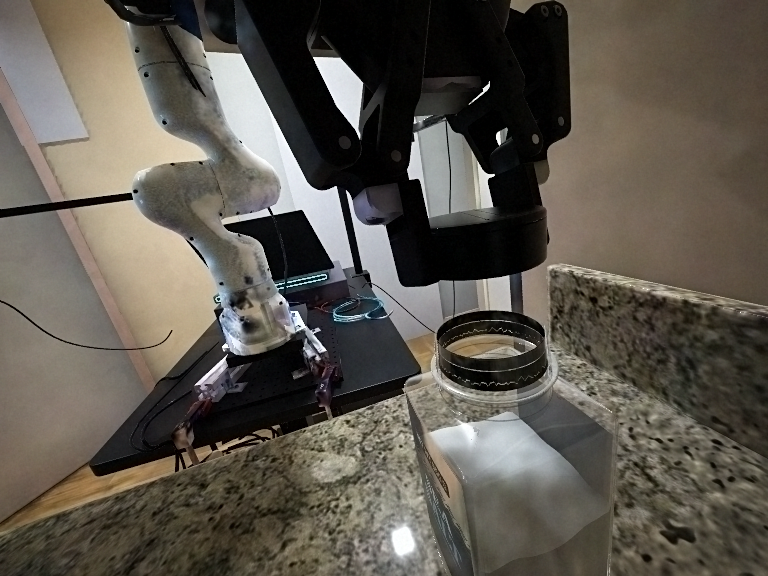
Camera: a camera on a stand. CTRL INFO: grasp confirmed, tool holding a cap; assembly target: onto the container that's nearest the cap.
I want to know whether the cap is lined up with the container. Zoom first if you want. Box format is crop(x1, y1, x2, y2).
crop(370, 160, 630, 420)
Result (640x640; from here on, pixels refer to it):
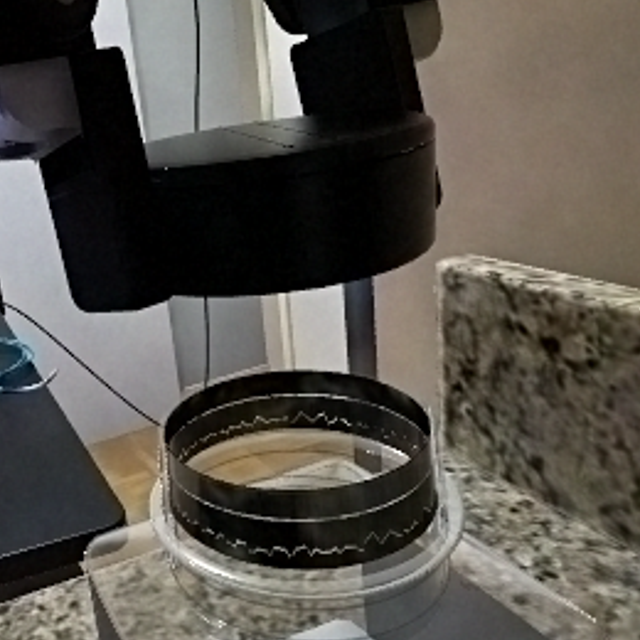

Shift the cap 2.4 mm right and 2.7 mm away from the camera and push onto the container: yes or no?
No. That move goes the wrong way. Shift the cap 2.4 mm right and 2.7 mm toward the camera. Then push it straight on.

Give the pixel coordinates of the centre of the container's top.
[289, 421]

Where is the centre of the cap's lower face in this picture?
[259, 248]

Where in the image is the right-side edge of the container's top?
[437, 415]

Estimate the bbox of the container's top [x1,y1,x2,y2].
[156, 367, 439, 494]

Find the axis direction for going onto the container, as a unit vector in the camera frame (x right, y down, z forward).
[0.18, 0.94, 0.30]

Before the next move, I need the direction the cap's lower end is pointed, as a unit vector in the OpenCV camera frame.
[0.17, 0.94, 0.29]

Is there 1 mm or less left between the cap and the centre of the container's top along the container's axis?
No

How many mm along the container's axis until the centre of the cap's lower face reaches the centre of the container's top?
32.6 mm

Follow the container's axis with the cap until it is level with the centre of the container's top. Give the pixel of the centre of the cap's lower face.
[275, 415]

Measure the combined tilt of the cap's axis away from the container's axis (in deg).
1°

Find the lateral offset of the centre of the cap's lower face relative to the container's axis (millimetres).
3.6 mm
